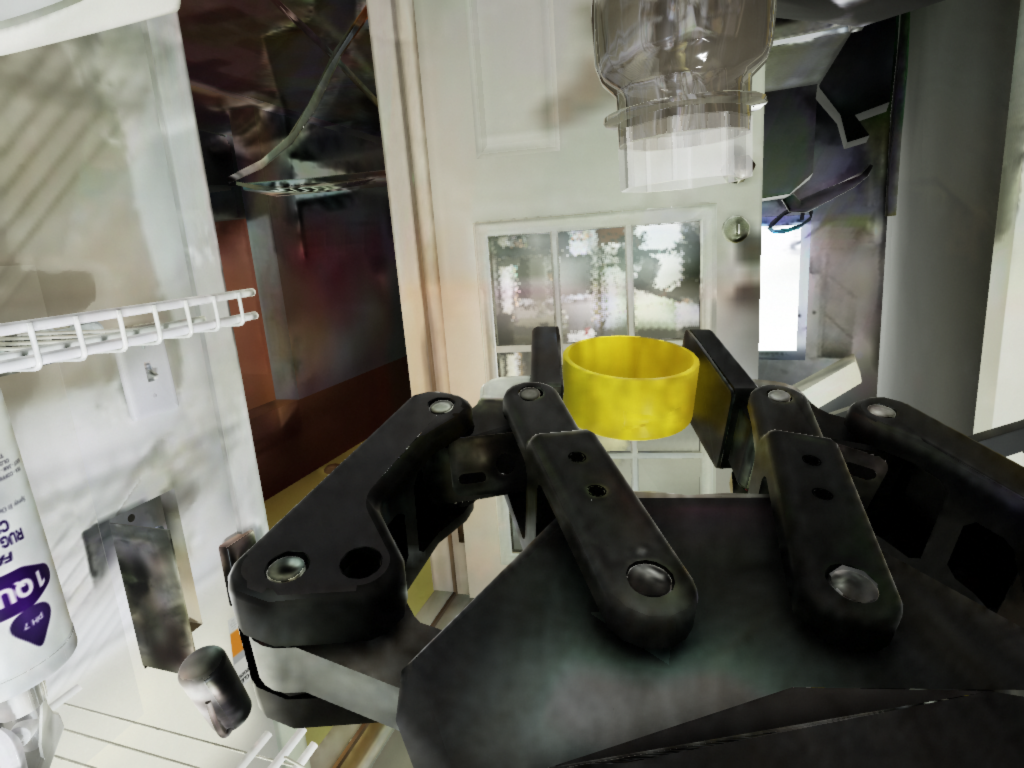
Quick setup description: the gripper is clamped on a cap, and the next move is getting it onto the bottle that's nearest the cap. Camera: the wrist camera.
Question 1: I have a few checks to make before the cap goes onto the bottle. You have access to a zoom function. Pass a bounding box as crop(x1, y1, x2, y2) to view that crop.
crop(490, 90, 860, 460)
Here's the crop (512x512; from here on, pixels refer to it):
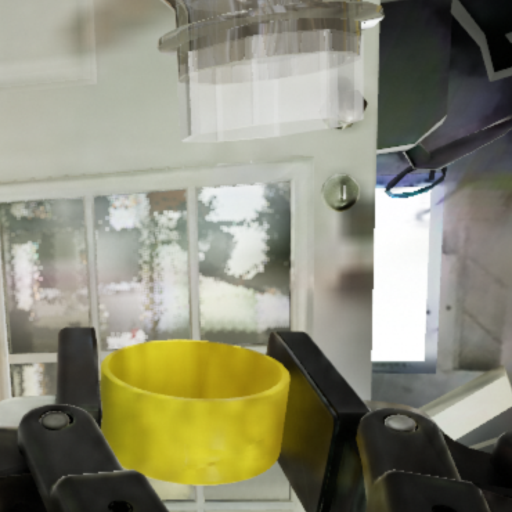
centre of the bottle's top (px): [267, 132]
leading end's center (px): [193, 367]
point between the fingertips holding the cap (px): [177, 368]
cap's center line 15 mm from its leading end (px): [188, 441]
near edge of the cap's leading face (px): [188, 401]
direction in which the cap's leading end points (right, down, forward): [0.00, -0.93, -0.38]
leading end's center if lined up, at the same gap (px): [270, 369]
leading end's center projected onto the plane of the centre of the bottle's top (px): [186, 141]

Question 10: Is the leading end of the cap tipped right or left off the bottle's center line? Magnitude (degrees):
right, 6 degrees

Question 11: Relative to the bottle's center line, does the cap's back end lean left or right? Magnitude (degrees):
left, 6 degrees

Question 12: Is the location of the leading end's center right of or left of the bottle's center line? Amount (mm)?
left, 13 mm

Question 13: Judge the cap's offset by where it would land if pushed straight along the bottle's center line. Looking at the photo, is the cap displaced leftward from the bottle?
Yes

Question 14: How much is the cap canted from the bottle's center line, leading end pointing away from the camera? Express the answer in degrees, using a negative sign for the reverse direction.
-9

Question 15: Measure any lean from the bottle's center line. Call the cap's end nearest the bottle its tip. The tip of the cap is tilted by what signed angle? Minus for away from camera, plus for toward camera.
+9°

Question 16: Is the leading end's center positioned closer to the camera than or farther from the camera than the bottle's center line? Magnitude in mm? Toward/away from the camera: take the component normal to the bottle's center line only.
Can't tell exactly from this view: somewhere between 3 mm closer and 7 mm farther. A closer look or another angle would help.
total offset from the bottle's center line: 14 mm
